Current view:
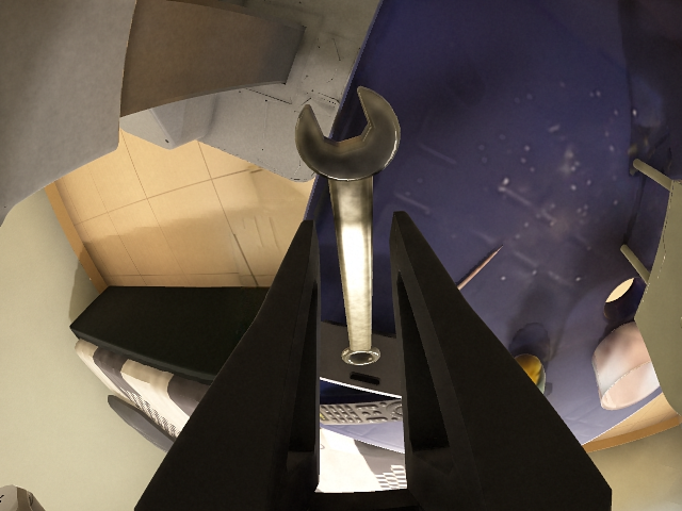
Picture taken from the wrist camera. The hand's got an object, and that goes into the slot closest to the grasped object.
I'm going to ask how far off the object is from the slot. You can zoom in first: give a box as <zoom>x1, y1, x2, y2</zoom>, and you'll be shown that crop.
<zoom>280, 270, 410, 400</zoom>
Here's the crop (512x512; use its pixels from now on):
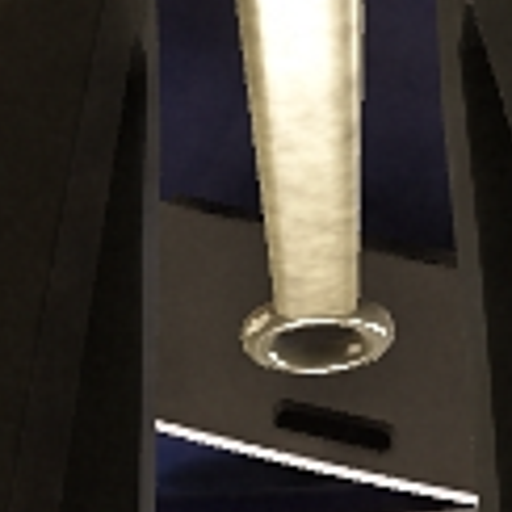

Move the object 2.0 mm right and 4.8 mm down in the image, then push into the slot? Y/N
No. Tilt the object's tail end 14° down in the image, pivoting on its leading end. Roll it 17° clockwise, as seen from its tail end. Then make that move, and push it straight in.

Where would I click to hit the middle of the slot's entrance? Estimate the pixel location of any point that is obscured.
(333, 425)

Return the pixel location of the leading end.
(319, 364)

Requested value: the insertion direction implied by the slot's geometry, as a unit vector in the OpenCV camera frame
[0.07, 0.49, 0.87]

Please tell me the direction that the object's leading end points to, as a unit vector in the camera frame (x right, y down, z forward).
[0.08, 0.69, 0.72]

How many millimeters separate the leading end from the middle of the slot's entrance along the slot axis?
Can't tell exactly from nearly end-on: probably 20 to 39 mm. A look from the side would help.

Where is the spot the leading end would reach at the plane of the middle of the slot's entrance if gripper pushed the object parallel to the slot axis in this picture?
(319, 394)

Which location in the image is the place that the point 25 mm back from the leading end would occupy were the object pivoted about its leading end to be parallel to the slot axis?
(319, 327)
